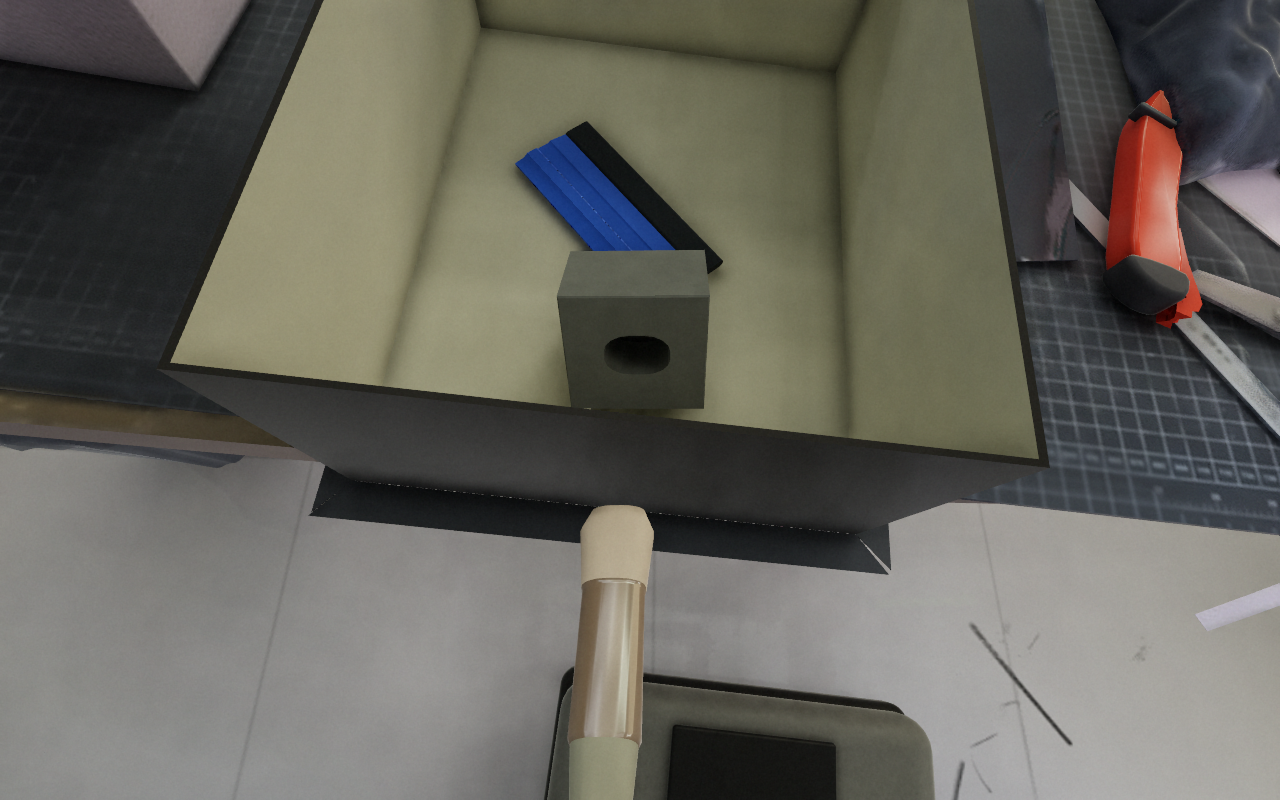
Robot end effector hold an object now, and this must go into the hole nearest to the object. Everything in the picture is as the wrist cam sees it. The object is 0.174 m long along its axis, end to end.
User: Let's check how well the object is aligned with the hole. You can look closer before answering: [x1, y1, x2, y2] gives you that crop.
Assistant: [430, 190, 1010, 770]
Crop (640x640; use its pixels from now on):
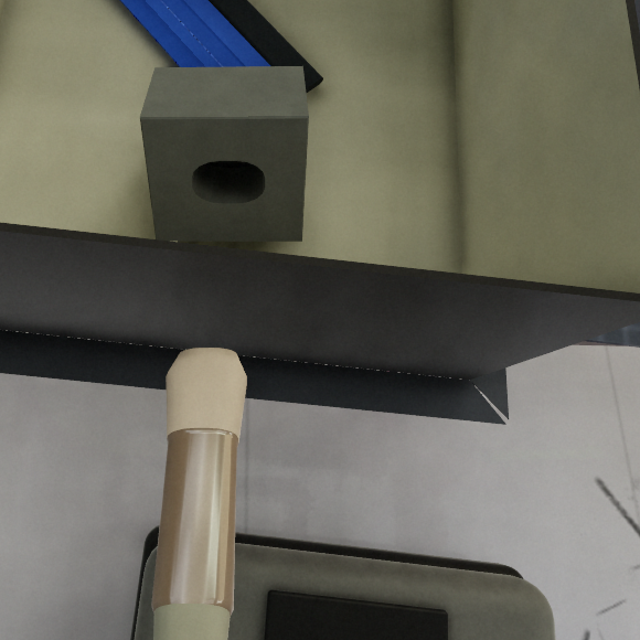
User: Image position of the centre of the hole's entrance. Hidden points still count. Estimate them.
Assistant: [228, 182]
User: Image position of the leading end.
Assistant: [208, 356]
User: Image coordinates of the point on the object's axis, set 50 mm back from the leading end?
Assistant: [191, 622]
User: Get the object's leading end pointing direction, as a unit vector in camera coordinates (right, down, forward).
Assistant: [0.02, -0.62, 0.79]
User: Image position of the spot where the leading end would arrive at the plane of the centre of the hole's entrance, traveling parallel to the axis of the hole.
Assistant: [224, 164]
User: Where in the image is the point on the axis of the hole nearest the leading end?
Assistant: [214, 376]
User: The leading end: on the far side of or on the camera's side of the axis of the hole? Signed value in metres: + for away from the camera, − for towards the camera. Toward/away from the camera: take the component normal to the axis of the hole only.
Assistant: -0.0064
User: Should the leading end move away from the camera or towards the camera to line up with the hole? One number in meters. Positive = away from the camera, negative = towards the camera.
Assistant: 0.0064
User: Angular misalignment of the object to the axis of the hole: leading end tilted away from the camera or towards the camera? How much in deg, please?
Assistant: away, 1°
